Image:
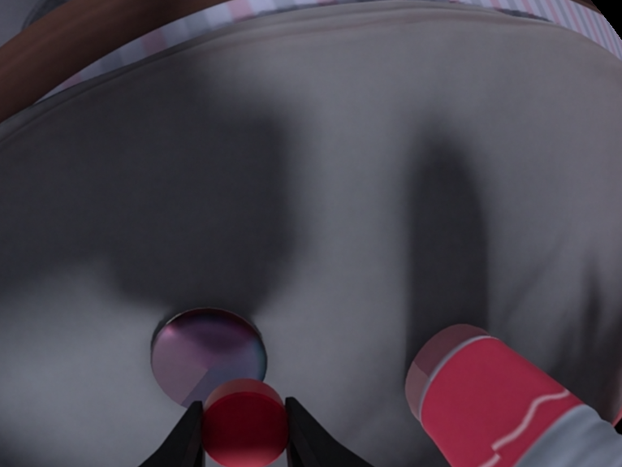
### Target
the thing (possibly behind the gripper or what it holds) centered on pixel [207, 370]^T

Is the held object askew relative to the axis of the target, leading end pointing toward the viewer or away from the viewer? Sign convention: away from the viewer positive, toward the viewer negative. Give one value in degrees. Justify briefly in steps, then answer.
If it were straight, the held object would be seen about 39° from end-on
It's seen about 26° from end-on
Its tail end leans 39 - 26 = 13° toward the viewer, so its leading end points away from the viewer
Answer: 13

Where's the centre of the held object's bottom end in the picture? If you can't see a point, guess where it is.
(244, 416)

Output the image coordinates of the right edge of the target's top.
(263, 372)

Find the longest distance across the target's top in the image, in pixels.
111 px

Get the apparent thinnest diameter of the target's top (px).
95 px

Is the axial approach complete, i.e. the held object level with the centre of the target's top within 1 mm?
no

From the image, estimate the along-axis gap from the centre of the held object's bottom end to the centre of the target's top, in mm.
33.4 mm

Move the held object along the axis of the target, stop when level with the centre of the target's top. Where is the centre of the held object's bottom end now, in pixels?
(241, 370)

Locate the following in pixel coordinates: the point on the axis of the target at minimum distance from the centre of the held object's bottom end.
(200, 416)
